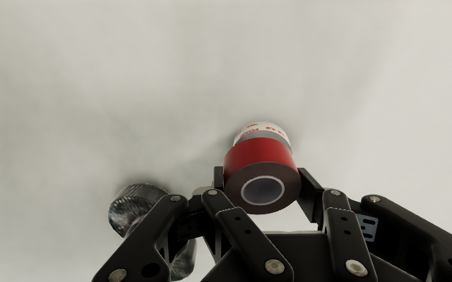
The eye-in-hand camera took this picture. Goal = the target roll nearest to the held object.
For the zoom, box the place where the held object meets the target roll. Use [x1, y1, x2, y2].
[210, 90, 350, 230]
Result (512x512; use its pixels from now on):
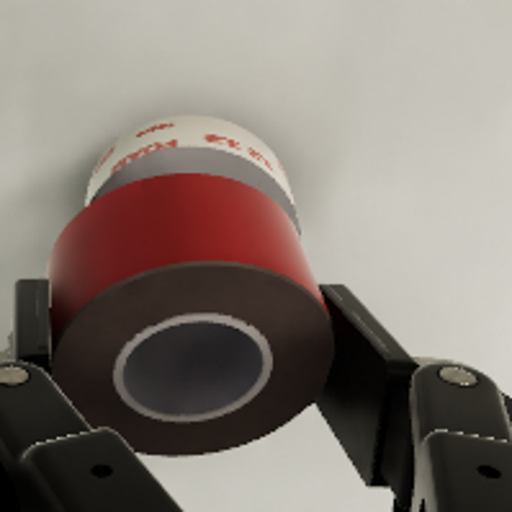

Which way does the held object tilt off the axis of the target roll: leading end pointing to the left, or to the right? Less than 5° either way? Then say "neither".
Left

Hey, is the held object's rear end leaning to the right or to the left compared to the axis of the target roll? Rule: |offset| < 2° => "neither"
Right

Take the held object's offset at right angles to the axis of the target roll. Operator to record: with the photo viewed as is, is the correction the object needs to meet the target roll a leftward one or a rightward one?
Rightward

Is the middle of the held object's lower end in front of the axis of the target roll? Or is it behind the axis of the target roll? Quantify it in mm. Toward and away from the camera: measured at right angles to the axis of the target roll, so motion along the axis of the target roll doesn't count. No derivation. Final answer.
Behind, 3.5 mm

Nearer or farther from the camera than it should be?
farther

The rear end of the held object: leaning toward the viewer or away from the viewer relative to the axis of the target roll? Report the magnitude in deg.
Away, 10°
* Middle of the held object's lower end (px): [174, 275]
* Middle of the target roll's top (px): [188, 245]
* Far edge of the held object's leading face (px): [175, 362]
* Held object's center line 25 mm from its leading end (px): [193, 369]
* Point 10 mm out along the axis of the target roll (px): [189, 271]
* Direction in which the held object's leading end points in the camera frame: [-0.04, -0.60, 0.80]
